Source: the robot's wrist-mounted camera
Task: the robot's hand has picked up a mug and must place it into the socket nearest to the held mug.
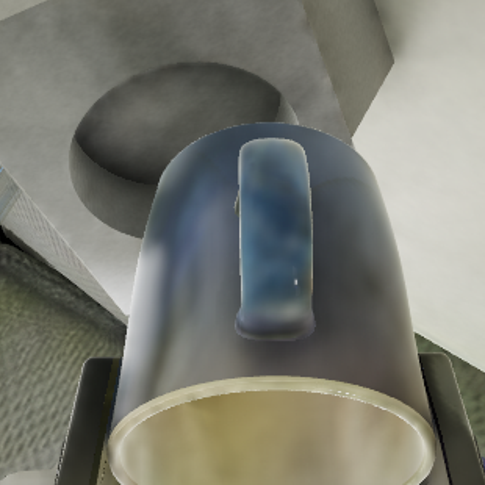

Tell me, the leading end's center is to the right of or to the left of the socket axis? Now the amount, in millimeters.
right, 17 mm

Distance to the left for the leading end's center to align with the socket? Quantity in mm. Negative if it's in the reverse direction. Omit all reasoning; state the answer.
+17

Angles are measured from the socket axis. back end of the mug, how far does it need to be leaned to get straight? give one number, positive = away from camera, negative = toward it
-3°

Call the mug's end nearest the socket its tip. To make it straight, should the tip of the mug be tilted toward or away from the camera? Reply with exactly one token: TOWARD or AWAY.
AWAY

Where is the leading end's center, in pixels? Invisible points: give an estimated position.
(268, 200)

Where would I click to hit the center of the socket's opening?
(188, 160)

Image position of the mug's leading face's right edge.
(379, 189)

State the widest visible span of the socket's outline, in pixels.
234 px

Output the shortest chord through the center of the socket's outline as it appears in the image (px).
177 px

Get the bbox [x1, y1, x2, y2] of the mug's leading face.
[156, 119, 379, 266]

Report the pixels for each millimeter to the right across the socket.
3.9

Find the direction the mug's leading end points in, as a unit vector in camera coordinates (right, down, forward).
[-0.01, -0.73, 0.68]

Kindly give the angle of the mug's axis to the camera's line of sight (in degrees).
48°

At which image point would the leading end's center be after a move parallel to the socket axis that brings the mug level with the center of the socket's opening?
(252, 150)
